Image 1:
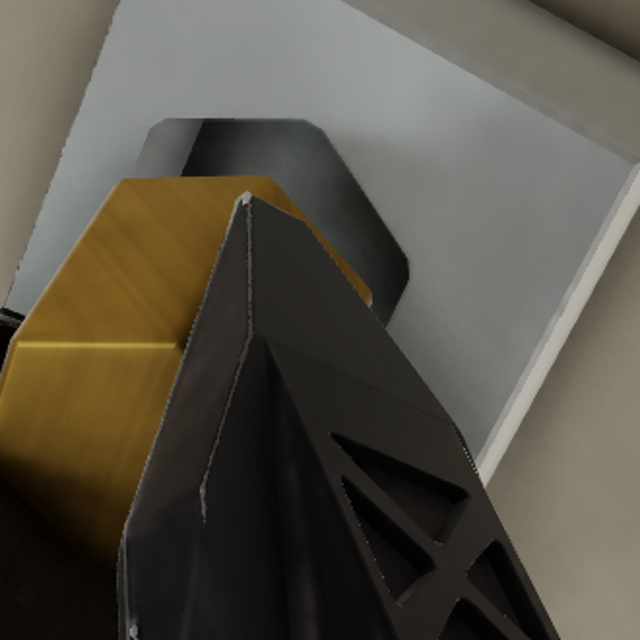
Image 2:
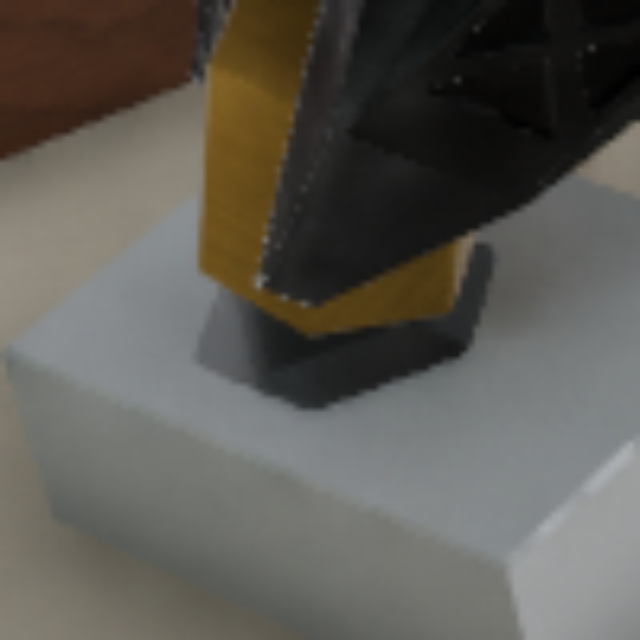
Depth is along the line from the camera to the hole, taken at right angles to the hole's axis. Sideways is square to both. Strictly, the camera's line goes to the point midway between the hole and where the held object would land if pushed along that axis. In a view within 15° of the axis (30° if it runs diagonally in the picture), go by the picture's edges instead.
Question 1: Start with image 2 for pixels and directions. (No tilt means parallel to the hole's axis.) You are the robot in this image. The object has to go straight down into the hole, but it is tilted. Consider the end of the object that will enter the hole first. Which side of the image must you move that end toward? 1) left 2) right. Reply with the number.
2
